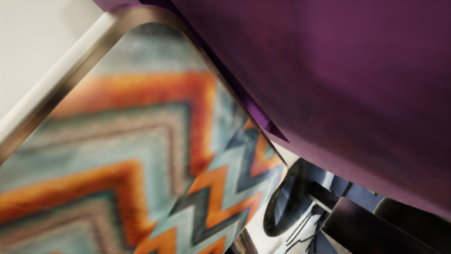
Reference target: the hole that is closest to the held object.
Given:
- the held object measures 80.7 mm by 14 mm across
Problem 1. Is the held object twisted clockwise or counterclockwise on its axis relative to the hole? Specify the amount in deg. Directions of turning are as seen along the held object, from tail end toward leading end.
0°
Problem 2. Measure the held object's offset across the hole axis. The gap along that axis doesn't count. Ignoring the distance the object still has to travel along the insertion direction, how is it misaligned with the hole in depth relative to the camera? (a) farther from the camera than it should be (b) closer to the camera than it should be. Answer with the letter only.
b
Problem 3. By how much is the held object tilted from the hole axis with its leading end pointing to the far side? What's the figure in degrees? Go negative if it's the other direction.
1
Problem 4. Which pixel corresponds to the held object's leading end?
(245, 115)
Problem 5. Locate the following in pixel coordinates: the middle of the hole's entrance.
(234, 89)
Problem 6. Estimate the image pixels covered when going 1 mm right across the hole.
3.1
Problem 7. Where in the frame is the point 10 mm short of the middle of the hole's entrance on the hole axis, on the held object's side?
(217, 115)
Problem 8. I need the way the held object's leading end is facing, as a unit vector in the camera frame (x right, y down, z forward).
[0.65, -0.76, 0.07]
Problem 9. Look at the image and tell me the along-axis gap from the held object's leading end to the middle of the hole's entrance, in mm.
5.3
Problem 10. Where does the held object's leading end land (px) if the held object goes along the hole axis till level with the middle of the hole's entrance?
(254, 101)
